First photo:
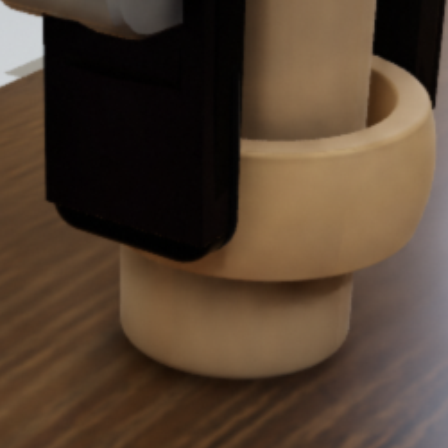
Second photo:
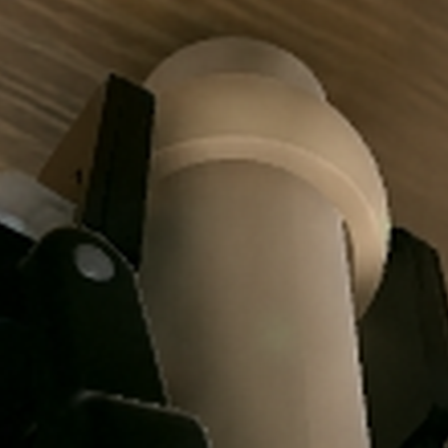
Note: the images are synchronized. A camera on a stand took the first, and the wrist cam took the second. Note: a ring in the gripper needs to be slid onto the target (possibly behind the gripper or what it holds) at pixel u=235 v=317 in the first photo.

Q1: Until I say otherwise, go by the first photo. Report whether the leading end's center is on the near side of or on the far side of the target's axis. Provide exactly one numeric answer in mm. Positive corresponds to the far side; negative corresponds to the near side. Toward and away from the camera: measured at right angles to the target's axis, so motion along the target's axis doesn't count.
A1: 0.1

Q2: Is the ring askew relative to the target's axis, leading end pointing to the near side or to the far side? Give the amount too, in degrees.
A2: 0°

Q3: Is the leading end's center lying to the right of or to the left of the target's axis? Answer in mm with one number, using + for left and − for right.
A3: -1.9
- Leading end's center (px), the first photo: (255, 208)
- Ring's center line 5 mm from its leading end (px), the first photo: (257, 171)
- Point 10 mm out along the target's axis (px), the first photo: (238, 247)
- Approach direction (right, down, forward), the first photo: [-0.04, 0.88, 0.47]
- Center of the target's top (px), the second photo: (232, 122)
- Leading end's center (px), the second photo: (232, 193)
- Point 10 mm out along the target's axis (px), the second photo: (232, 160)
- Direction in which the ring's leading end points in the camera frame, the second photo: [-0.05, -0.49, 0.87]
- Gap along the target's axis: 15.5 mm
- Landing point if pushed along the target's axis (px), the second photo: (232, 133)
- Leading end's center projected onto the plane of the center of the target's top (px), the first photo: (249, 318)

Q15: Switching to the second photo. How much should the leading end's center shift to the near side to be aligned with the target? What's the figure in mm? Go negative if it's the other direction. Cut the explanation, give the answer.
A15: 1.9

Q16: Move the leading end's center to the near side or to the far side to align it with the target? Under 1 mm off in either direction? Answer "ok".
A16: Near side
